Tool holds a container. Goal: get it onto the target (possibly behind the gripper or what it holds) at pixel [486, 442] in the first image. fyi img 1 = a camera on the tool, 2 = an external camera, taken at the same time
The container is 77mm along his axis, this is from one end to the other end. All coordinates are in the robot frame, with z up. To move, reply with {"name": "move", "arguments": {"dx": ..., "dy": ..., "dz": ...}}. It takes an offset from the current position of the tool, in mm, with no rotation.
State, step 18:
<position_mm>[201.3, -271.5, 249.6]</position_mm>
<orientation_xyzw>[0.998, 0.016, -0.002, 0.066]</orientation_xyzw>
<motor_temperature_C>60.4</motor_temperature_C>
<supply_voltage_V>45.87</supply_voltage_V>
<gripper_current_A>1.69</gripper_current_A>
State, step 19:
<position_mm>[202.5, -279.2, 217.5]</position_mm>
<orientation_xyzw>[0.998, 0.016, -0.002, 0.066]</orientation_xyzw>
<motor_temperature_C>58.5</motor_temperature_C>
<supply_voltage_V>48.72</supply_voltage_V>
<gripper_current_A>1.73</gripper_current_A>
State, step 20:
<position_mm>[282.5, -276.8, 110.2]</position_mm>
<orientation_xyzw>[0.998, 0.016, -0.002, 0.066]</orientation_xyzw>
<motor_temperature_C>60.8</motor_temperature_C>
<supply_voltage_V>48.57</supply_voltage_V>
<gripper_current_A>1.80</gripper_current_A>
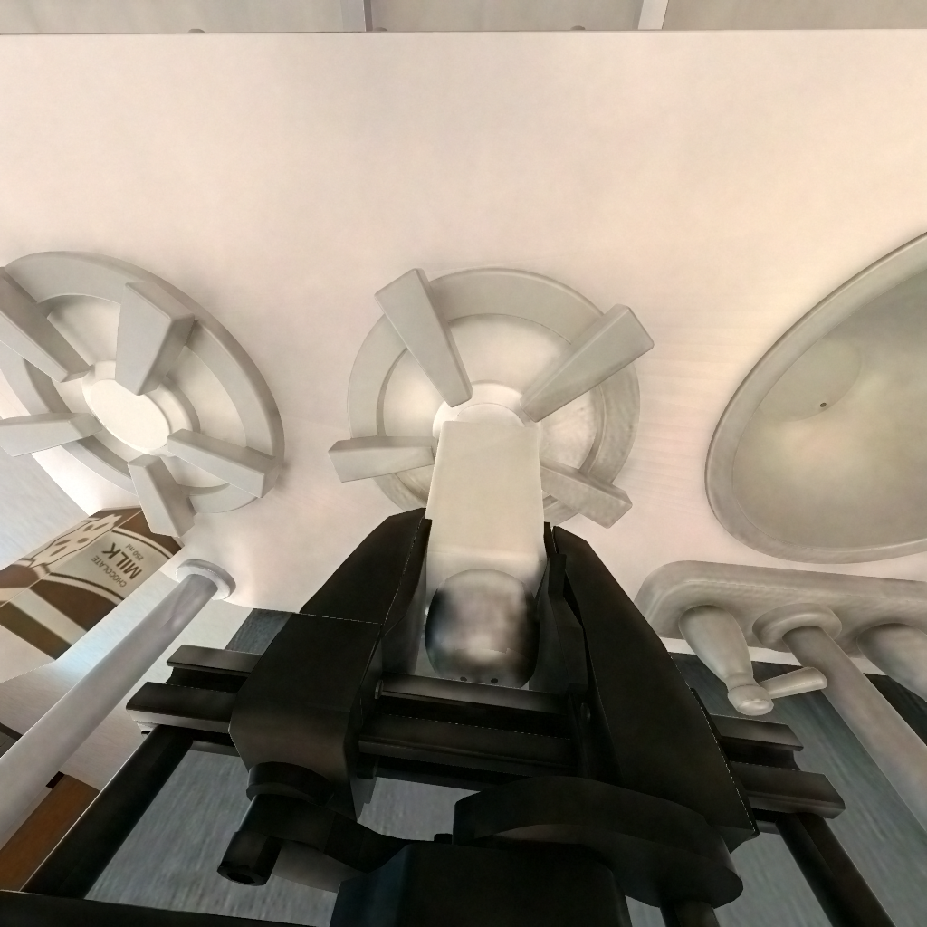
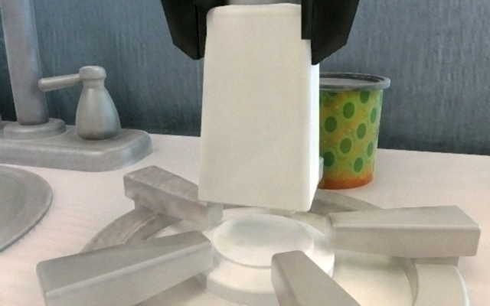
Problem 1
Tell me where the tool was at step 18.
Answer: [201.3, -271.5, 249.6]
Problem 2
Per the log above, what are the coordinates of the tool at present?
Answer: [282.5, -276.8, 110.2]
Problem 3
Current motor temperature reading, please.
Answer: 60.8 C
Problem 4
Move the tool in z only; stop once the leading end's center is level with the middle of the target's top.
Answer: {"name": "move", "arguments": {"dx": 0.0, "dy": 0.0, "dz": -18.2}}
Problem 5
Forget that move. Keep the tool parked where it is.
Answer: {"name": "move", "arguments": {"dx": 0.0, "dy": 0.0, "dz": 0.0}}
